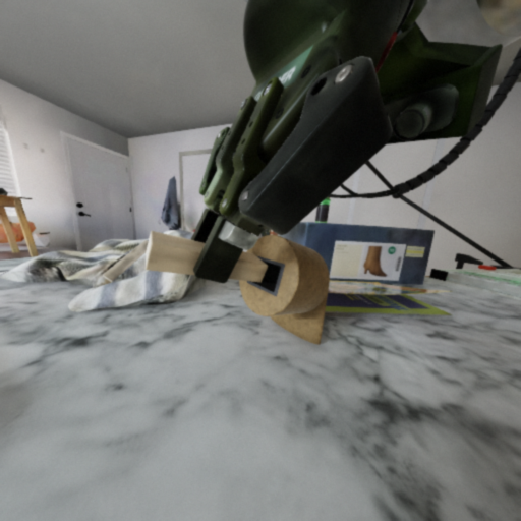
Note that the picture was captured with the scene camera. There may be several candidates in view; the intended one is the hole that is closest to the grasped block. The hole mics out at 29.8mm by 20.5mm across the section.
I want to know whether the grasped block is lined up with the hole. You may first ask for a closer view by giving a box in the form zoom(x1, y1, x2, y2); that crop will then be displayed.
zoom(110, 200, 320, 410)
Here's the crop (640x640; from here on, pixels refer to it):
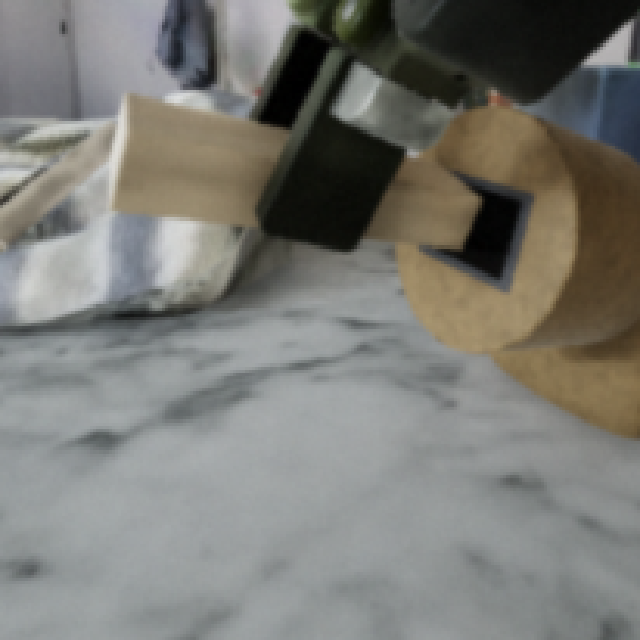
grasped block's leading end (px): (450, 204)
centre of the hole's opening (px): (470, 224)
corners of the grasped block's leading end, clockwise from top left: (439, 162), (484, 199), (462, 251), (421, 209)
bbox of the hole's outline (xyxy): [426, 176, 522, 280]
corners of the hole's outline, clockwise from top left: (444, 176), (522, 200), (500, 280), (426, 245)
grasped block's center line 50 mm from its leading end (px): (264, 172)
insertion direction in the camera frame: [0.71, 0.16, 0.69]
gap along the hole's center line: 3 mm
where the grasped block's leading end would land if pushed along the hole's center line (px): (459, 206)
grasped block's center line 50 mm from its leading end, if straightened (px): (275, 173)

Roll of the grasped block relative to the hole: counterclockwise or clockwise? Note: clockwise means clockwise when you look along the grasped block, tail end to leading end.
clockwise

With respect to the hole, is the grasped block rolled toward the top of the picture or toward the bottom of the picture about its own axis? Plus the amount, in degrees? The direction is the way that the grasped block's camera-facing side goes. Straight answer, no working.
down, 13°

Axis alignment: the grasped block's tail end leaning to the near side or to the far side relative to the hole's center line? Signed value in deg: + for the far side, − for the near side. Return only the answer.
+7

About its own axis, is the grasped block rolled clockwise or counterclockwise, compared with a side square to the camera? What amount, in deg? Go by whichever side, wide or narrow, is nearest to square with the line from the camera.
clockwise, 20°

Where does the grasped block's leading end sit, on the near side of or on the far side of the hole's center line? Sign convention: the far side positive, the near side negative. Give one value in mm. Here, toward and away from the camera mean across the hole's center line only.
+6

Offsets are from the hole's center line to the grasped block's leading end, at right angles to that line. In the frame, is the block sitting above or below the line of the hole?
Above

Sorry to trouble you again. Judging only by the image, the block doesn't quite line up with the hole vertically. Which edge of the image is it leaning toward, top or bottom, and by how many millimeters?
Top, 5 mm

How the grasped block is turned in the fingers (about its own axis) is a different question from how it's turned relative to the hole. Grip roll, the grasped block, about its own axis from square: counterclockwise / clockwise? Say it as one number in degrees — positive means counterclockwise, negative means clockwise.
0
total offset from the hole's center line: 7 mm
